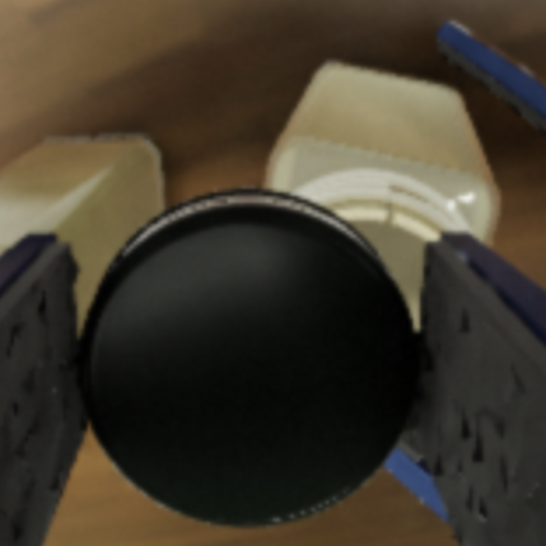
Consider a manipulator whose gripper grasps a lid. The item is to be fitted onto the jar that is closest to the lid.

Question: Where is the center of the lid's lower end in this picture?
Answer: [247, 348]
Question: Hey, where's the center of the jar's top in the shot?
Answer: [362, 318]
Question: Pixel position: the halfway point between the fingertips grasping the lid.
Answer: [248, 338]
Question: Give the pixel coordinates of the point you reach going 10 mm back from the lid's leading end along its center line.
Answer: [249, 373]
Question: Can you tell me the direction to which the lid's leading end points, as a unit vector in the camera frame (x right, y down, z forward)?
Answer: [-0.05, -0.23, 0.97]
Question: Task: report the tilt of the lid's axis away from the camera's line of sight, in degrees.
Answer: 17°
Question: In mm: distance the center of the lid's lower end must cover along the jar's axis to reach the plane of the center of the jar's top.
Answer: 17.4 mm
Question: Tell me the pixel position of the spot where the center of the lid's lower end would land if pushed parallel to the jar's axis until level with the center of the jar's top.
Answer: [268, 289]
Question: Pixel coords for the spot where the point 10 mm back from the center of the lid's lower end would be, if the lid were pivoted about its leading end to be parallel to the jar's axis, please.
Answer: [232, 390]
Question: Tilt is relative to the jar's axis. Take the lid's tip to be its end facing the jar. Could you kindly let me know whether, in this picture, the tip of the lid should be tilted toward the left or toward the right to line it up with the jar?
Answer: The tip should be tilted toward the right.
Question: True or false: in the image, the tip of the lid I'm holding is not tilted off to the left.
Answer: False
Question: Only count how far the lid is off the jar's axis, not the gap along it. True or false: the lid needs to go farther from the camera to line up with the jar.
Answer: True
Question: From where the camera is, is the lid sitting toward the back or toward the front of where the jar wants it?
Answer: front
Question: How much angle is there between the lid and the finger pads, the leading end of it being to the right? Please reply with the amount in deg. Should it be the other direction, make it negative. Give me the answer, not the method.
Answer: -1
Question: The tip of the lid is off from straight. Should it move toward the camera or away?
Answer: toward
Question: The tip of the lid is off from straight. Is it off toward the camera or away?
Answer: away
